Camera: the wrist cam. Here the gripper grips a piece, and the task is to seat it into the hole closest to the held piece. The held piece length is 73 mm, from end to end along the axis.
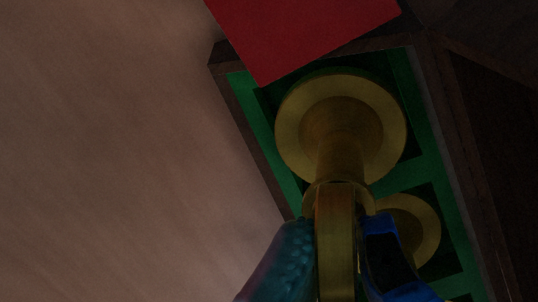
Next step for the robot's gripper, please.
Swing the piece's rear end 5° right, pivoting on its leading end. Move the piece 3 mm away from the camera. Then guide it straight in.
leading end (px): [341, 125]
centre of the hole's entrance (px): [340, 123]
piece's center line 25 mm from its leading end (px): [340, 167]
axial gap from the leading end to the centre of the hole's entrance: 7 mm
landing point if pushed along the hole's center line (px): [339, 116]
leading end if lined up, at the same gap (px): [342, 133]
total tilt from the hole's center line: 5°
